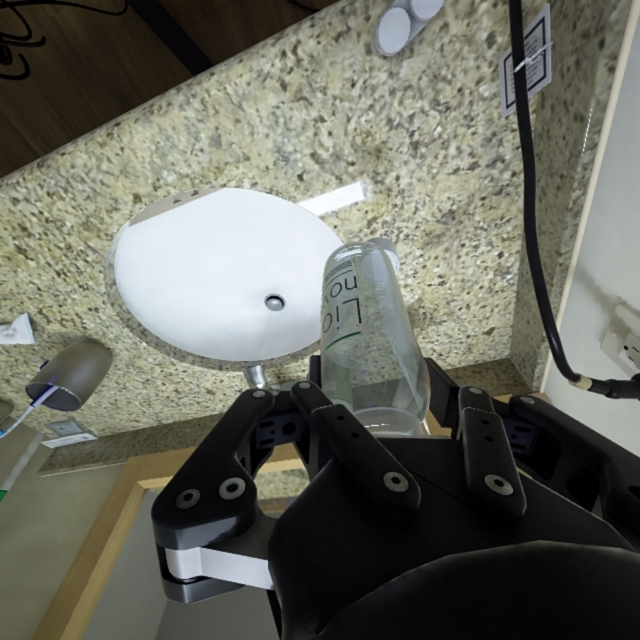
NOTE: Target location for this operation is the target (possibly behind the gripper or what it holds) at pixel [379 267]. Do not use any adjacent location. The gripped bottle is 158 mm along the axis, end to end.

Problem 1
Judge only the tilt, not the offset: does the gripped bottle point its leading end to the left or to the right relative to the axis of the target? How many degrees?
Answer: 1 degree right
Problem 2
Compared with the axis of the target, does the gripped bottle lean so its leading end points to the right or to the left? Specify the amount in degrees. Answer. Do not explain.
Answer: 1 degree right
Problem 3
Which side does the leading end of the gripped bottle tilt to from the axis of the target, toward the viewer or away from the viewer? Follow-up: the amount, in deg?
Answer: 5 degrees toward
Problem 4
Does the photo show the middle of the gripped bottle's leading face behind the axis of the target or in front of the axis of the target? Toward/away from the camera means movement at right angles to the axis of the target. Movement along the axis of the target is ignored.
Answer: in front
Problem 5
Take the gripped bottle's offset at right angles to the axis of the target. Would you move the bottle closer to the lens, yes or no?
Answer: No
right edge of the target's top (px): (399, 262)
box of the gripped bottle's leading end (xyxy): [324, 240, 390, 295]
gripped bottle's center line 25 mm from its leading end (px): (359, 289)
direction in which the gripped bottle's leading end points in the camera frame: [0.02, -0.71, 0.71]
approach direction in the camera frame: [0.02, -0.64, 0.77]
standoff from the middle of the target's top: 4.9 mm
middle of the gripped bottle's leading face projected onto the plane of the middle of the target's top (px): (356, 267)
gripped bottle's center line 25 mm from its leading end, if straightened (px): (359, 286)
